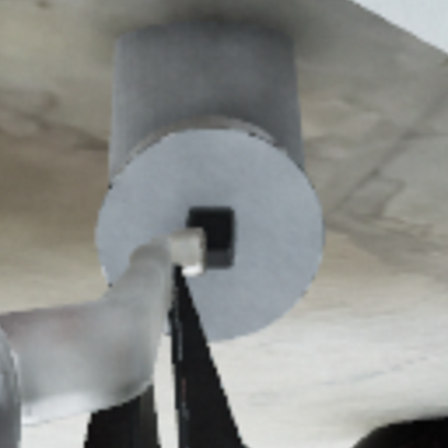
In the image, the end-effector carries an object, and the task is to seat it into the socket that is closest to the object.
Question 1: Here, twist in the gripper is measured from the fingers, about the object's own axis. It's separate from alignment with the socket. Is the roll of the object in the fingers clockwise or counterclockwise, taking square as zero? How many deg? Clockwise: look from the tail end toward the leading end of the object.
clockwise, 5°
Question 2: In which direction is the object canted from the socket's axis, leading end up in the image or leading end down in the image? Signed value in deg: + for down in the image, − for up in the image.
11
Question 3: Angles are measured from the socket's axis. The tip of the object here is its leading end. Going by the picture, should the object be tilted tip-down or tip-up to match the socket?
tip-up
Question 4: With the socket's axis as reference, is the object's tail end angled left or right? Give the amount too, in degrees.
0°
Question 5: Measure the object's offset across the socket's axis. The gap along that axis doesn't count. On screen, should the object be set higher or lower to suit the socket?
higher
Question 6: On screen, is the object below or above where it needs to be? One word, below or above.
below
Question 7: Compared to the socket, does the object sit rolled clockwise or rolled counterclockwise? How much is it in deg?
counterclockwise, 4°
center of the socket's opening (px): (210, 238)
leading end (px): (190, 250)
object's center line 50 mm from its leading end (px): (188, 267)
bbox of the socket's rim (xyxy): [185, 207, 236, 268]
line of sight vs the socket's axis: 14°
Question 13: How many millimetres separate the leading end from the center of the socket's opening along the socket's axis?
Hard to tell when looking along the axis: roughly 0 to 16 mm. A look from the side would help.
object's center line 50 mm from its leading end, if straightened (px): (190, 319)
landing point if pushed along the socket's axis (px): (190, 248)
